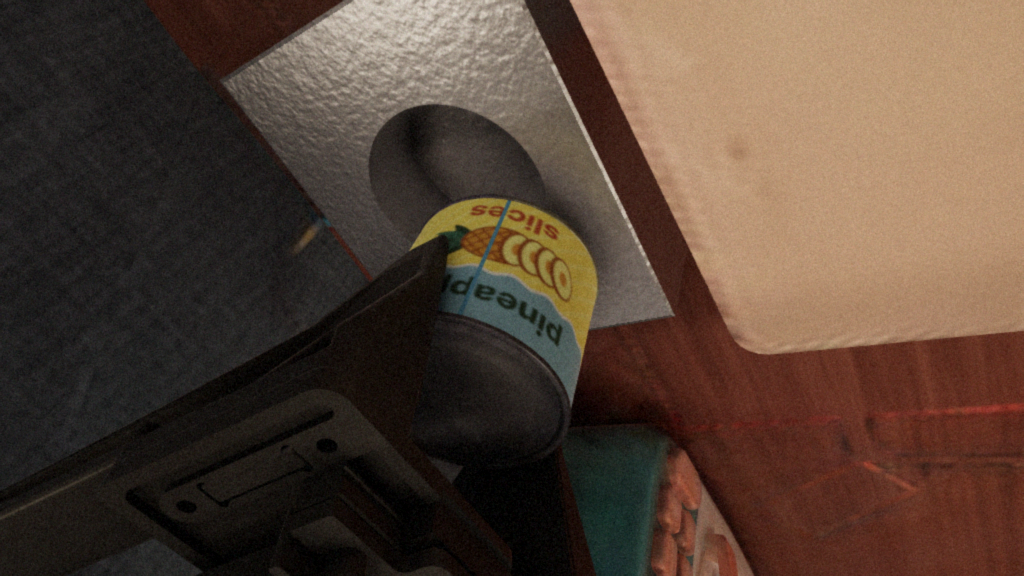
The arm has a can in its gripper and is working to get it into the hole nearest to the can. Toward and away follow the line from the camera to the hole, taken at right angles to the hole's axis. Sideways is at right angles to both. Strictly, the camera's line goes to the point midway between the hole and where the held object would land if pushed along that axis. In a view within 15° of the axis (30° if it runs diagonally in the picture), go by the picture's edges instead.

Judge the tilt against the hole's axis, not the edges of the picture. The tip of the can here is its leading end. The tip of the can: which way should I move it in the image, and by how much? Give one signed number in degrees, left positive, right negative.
-3°
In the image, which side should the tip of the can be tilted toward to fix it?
Right
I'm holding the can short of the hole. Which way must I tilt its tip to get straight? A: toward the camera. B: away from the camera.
A
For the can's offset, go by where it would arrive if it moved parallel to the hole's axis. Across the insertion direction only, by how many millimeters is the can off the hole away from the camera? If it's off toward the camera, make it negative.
+7.6 mm
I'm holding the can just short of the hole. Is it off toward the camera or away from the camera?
It's off away from the camera.
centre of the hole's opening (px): [455, 194]
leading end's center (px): [505, 274]
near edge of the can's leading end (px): [548, 208]
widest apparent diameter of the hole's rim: 194 px
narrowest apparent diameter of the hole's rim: 145 px
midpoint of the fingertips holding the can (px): [485, 326]
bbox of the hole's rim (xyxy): [368, 104, 547, 268]
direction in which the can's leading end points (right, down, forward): [0.23, -0.65, 0.73]
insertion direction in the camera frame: [0.30, -0.65, 0.70]
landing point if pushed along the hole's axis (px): [517, 250]
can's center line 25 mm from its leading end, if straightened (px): [480, 324]
